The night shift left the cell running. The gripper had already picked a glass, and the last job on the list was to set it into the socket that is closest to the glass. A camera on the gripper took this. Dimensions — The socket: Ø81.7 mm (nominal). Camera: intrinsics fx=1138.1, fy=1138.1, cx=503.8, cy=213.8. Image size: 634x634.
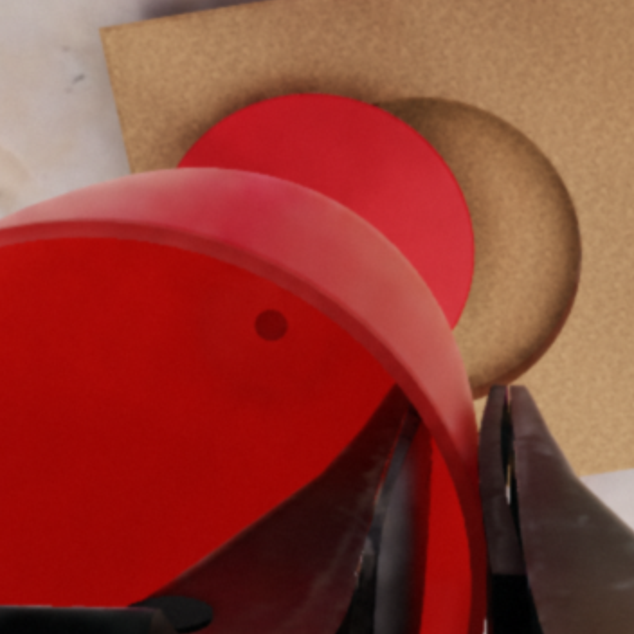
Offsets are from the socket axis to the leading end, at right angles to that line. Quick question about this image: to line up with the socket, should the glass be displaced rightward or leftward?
It should be displaced rightward.
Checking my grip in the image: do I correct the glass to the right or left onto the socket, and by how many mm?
Right, 26 mm
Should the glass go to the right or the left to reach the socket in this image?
The right
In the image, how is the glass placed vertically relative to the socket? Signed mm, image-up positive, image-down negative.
+3 mm
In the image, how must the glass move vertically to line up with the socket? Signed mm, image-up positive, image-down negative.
-3 mm
